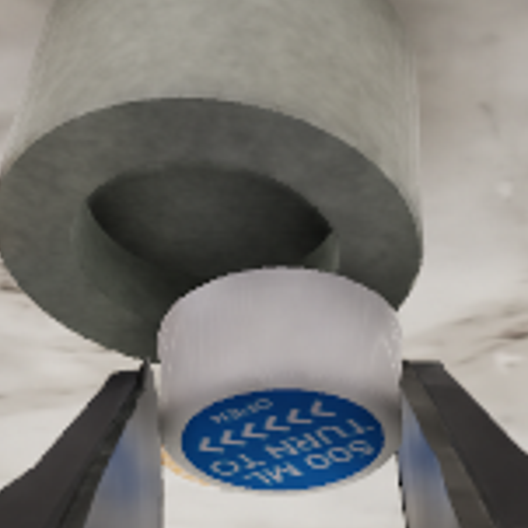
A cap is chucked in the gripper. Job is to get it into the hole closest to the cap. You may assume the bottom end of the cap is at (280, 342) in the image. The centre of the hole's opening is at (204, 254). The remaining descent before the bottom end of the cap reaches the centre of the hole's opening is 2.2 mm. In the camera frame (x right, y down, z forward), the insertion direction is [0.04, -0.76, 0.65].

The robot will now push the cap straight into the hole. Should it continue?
Not yet. Tilt the cap's tail end 4° left, pivoting on its leading end. Shift the cap 10.4 mm left and 13.6 mm closer to the camera. Then slide it straight in.

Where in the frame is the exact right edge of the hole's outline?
(338, 266)

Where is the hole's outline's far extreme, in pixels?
(200, 331)

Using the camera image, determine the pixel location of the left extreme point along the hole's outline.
(71, 242)

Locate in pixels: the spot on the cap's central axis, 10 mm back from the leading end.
(281, 408)

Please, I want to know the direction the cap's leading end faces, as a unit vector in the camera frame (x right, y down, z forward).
[-0.03, -0.76, 0.65]

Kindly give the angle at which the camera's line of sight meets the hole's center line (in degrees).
51

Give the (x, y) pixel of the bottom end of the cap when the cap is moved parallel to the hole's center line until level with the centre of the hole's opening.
(281, 328)

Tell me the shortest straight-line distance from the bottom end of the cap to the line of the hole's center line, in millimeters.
17.1
